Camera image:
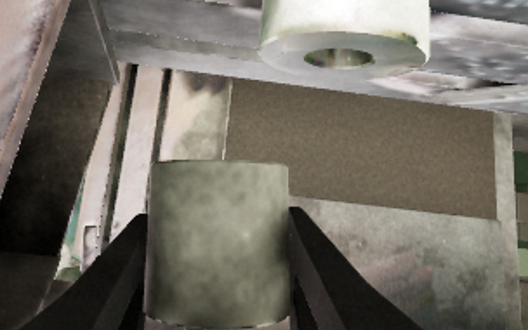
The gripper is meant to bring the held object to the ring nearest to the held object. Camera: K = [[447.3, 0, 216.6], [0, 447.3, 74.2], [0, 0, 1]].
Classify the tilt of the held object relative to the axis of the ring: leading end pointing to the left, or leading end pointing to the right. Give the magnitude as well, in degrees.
left, 6°
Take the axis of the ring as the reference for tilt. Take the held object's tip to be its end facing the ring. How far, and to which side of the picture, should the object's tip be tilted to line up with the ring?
6° to the right
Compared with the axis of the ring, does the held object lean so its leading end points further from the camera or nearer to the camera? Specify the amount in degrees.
0°
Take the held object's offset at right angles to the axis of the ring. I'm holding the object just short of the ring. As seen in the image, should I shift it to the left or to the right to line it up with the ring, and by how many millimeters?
To the right, 27 mm
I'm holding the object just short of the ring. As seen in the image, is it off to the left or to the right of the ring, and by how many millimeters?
To the left, 27 mm
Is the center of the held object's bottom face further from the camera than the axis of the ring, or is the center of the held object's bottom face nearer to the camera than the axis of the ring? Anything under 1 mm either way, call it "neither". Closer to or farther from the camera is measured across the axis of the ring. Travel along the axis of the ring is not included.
further
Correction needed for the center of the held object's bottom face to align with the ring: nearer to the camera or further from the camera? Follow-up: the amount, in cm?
nearer, 0.5 cm
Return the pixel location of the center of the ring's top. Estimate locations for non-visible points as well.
[339, 59]
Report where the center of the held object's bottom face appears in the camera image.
[219, 164]
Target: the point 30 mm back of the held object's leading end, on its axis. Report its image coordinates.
[216, 296]
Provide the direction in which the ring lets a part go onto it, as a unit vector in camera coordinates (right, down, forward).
[0.11, -0.96, 0.25]
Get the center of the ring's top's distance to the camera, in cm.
11.4 cm
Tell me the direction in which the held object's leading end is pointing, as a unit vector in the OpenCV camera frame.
[0.02, -0.96, 0.26]
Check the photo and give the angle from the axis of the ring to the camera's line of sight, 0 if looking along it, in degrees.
73°
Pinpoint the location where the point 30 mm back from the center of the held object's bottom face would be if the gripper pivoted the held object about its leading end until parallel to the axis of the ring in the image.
[204, 294]
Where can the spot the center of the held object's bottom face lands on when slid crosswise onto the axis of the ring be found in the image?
[333, 176]
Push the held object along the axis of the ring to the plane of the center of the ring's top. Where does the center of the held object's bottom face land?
[230, 57]
